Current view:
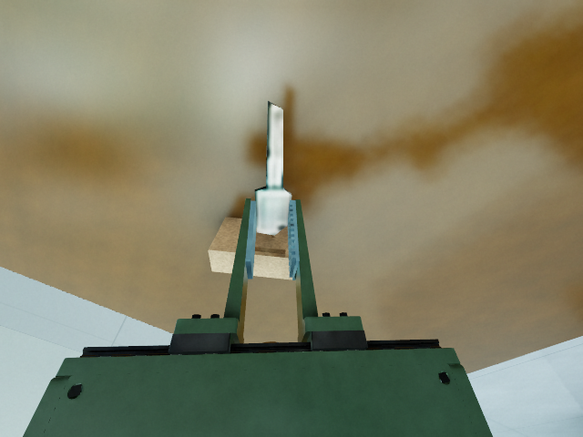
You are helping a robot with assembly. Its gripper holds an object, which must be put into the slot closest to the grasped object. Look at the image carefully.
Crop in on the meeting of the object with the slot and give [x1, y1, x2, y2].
[150, 120, 340, 310]
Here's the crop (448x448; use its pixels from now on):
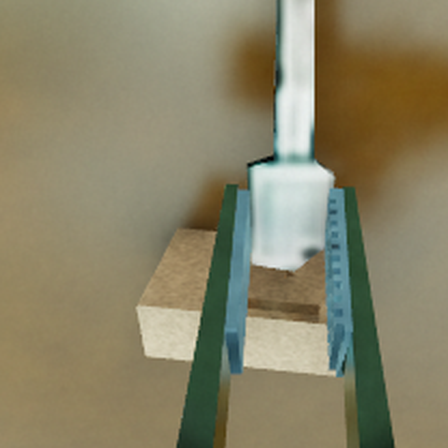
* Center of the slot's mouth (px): x=281, y=306
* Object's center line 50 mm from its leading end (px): x=289, y=125
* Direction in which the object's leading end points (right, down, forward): [-0.06, 0.81, 0.59]
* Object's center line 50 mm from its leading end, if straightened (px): x=290, y=125
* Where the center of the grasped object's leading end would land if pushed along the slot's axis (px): x=287, y=307
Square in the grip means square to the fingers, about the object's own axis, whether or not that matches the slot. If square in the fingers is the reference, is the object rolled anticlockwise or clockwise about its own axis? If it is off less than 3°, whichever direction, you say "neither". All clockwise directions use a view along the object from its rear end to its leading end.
Anticlockwise
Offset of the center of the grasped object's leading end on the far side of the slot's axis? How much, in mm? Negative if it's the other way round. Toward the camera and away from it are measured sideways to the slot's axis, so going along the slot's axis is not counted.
-0.2
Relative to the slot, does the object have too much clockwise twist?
No.
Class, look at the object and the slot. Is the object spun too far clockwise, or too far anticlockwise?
anticlockwise
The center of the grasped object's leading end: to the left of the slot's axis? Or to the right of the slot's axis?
Right
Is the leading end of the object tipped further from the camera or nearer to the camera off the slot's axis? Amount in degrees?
0.0°
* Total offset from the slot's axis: 2.0 mm
